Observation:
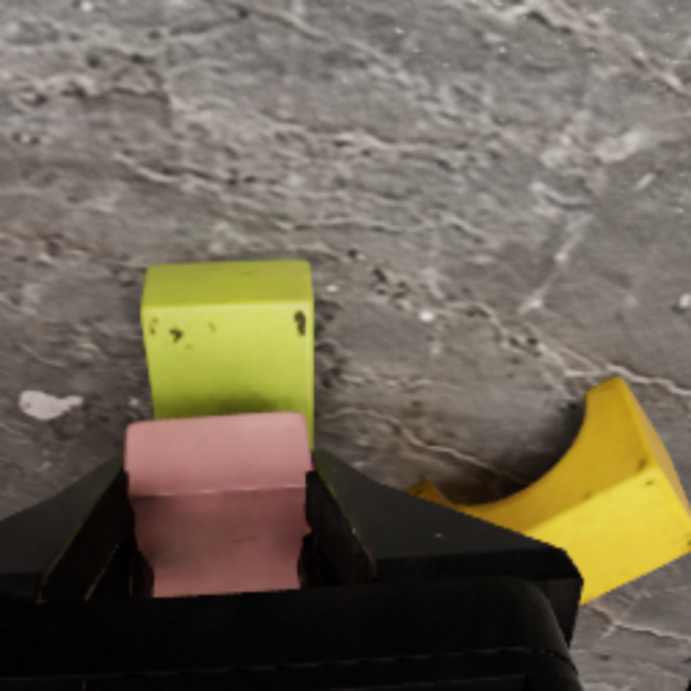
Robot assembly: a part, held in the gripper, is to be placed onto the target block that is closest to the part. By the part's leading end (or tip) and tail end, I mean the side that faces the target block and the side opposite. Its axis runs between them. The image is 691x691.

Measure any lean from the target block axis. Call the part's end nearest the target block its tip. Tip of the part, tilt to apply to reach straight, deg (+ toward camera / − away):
-12°
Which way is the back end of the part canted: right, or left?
It's canted right.
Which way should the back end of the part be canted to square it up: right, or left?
It should be canted left.
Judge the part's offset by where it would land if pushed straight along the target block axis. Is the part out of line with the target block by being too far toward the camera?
No
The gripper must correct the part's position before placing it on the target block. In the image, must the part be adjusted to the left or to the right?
To the right
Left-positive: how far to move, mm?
-1 mm
